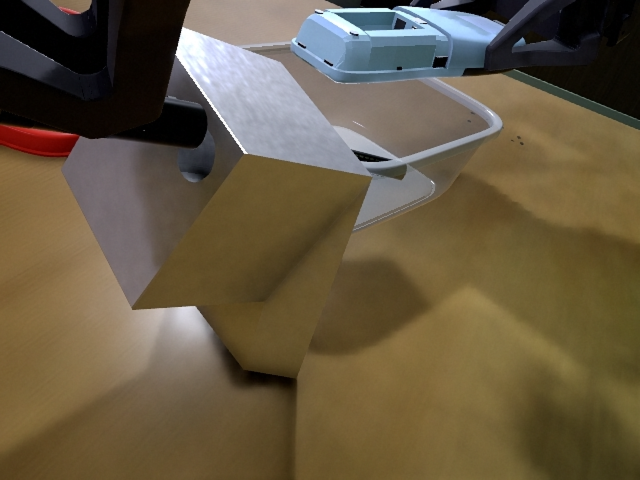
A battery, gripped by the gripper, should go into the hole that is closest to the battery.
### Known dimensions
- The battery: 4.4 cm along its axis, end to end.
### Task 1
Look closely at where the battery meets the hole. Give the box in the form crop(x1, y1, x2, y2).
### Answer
crop(150, 40, 320, 210)
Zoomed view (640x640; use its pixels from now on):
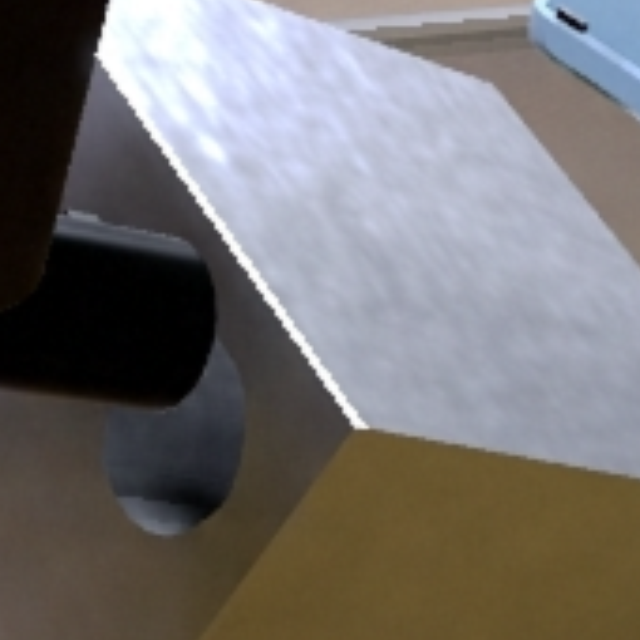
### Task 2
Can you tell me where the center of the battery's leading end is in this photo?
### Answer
[188, 328]
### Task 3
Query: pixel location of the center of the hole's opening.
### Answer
[172, 429]
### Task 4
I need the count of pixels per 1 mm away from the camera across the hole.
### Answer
10.7
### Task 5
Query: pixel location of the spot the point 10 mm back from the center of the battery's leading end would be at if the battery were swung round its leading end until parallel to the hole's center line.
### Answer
[52, 300]
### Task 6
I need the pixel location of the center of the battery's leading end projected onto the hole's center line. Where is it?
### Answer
[118, 420]
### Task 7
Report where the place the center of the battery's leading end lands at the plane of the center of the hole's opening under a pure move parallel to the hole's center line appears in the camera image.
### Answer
[242, 340]
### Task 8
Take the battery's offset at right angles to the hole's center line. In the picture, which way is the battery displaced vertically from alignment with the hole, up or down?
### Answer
Up
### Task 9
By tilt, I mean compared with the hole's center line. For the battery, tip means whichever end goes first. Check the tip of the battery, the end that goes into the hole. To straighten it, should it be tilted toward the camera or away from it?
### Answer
Away from it
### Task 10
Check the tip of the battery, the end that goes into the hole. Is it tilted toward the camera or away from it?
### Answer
Toward the camera
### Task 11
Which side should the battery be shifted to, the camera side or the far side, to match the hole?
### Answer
The far side, 4.9 mm.
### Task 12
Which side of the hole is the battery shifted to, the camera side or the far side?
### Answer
The camera side, 4.9 mm.
